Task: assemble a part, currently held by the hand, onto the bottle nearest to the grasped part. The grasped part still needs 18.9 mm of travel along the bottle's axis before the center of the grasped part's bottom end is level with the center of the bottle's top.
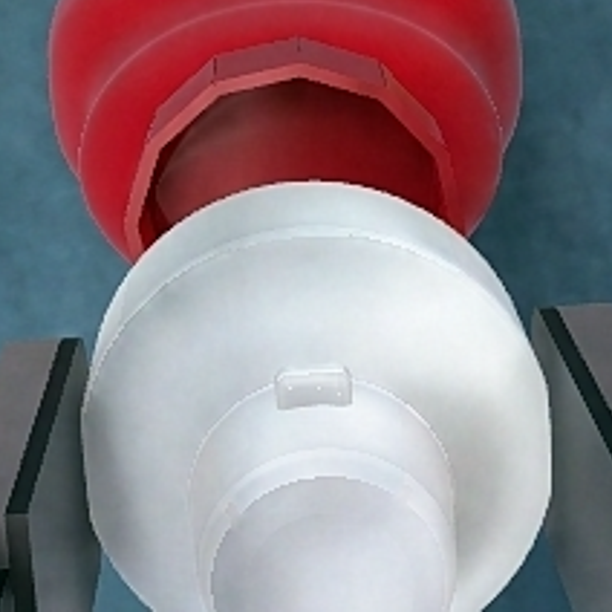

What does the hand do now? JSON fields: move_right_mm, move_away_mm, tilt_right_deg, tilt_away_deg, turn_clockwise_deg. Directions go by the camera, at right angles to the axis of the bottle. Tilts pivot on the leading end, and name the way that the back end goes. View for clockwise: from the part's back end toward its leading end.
{"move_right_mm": -0.4, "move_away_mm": -9.6, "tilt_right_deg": 0, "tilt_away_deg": 0, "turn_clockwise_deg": 0}
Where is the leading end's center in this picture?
(310, 389)
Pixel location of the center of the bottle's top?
(295, 230)
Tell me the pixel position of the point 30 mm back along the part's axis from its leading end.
(325, 548)
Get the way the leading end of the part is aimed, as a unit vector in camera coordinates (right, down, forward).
[0.02, -0.21, 0.98]
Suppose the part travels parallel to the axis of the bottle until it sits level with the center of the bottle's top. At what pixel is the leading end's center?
(305, 317)
